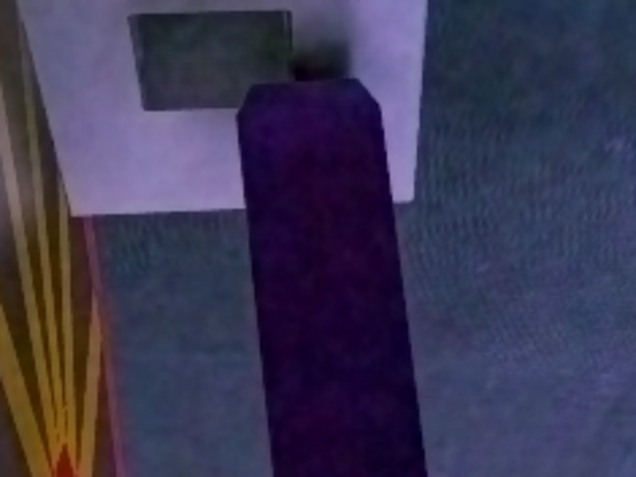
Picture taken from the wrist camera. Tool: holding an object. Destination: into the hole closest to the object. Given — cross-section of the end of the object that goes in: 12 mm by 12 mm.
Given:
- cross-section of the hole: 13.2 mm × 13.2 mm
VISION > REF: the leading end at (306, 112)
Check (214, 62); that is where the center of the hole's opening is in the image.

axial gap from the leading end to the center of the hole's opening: 2.9 mm
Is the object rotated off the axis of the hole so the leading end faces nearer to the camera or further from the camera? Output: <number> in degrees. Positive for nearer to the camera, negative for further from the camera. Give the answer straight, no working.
-2
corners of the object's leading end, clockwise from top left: (243, 78), (364, 70), (365, 143), (251, 151)
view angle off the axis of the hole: 55°
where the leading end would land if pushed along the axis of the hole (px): (303, 82)
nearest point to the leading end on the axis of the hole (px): (216, 92)
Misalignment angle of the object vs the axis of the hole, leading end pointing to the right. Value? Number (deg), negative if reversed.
-1
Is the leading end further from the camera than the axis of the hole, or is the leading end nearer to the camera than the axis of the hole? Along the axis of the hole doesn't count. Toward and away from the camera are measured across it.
further
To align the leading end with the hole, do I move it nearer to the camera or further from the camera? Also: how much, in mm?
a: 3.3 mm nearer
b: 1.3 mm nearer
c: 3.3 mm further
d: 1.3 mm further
a
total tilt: 2°
